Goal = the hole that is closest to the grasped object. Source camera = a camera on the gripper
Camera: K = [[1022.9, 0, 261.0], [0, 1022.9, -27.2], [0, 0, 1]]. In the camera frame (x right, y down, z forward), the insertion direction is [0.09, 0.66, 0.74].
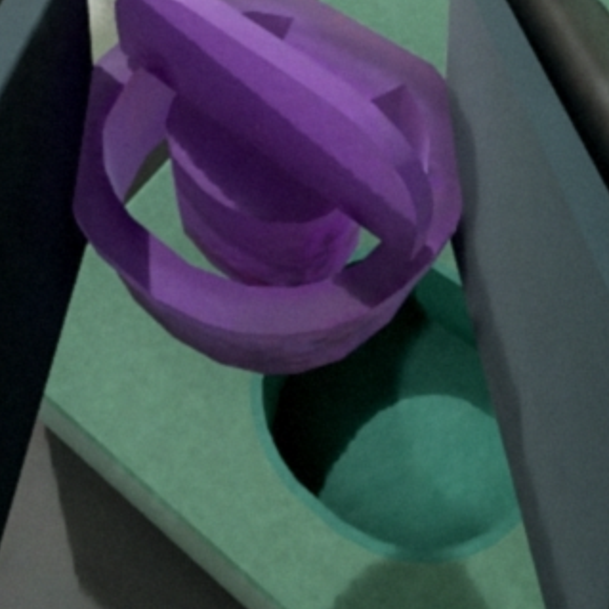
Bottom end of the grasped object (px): (267, 213)
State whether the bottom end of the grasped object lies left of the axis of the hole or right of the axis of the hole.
Left
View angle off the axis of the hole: 20°
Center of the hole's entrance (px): (406, 388)
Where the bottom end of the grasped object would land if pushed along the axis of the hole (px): (295, 377)
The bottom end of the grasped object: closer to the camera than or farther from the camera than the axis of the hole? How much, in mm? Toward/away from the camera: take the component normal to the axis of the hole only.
2 mm farther
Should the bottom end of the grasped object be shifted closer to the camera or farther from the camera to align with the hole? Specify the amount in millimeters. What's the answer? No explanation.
2 mm closer
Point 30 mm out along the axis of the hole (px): (411, 256)
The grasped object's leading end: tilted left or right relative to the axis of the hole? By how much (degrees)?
4° left
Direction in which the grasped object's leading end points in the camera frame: [0.01, 0.66, 0.75]
